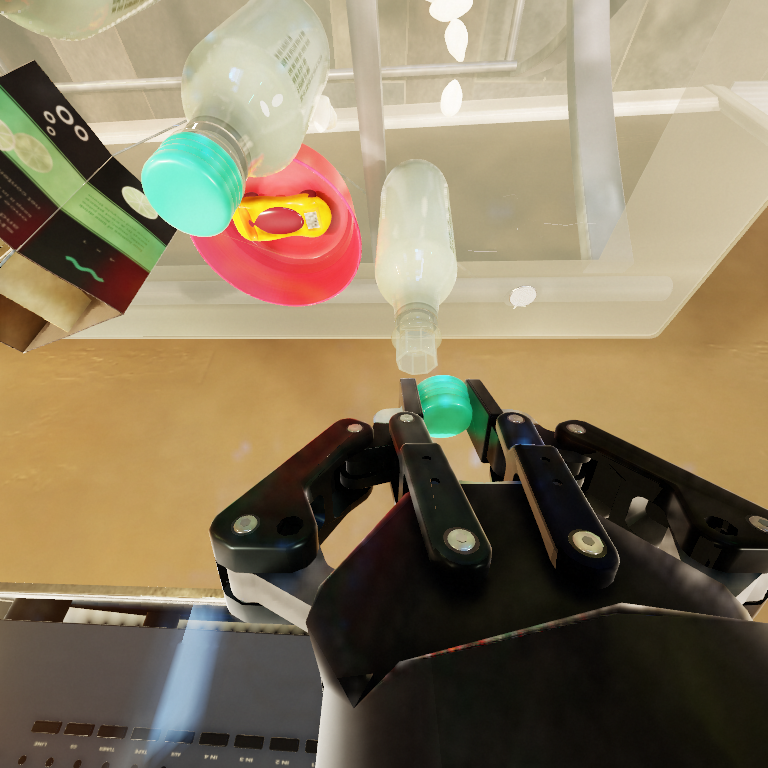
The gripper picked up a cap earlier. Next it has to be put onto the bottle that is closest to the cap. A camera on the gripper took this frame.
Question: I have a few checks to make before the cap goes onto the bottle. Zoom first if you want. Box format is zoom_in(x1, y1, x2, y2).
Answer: zoom_in(360, 330, 510, 480)
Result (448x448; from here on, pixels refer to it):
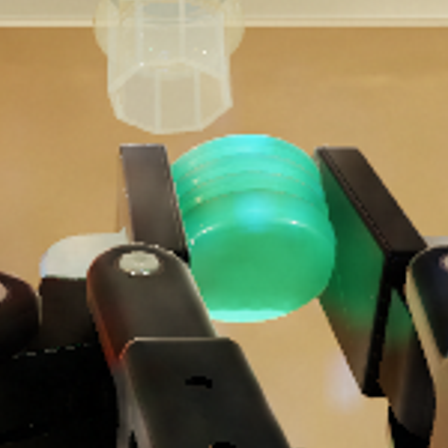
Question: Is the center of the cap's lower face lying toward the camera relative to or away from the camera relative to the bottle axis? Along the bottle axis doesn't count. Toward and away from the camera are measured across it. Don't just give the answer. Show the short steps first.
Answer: Leading end at [237, 190], bottle at [169, 97]
Gap along the axis ≈ 15.3 mm
Pushed straight on, it lands at [233, 113]
Its miss has a component of 18.0 px away from the camera
Scale that way ≈ 3.77 px/mm
Offset = 18.0 / 3.77 = 4.8 mm
Final answer: away
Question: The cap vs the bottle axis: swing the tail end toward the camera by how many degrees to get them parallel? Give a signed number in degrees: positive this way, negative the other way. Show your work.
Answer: Leading end at [237, 190]
10 mm back along its center line: [245, 239]
If it were straight, that would be at [240, 245]
The difference has a component of 5.5 px toward the camera
At about 3.41 px/mm, that's 5.5 / 3.41 = 1.6 mm
Its tail end leans asin(1.6 / 10) = 9° that way, so its leading end points away from the camera
Final answer: -9
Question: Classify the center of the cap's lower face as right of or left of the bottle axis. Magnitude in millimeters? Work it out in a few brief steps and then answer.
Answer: Leading end at [237, 190], bottle at [169, 97]
Gap along the axis ≈ 15.3 mm
Pushed straight on, it lands at [233, 113]
Its miss has a component of 62.7 px right
Scale that way ≈ 6.16 px/mm
Offset = 62.7 / 6.16 = 10.2 mm
Final answer: 10.2 mm right
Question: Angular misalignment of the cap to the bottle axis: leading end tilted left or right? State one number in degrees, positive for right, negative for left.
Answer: -5
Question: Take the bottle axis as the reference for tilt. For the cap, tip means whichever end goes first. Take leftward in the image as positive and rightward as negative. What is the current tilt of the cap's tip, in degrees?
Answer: 5°
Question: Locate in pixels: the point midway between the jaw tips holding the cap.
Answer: [235, 199]
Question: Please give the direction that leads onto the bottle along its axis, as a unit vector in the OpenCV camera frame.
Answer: [0.04, -0.82, 0.57]
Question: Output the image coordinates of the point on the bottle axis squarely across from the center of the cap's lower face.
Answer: [170, 175]
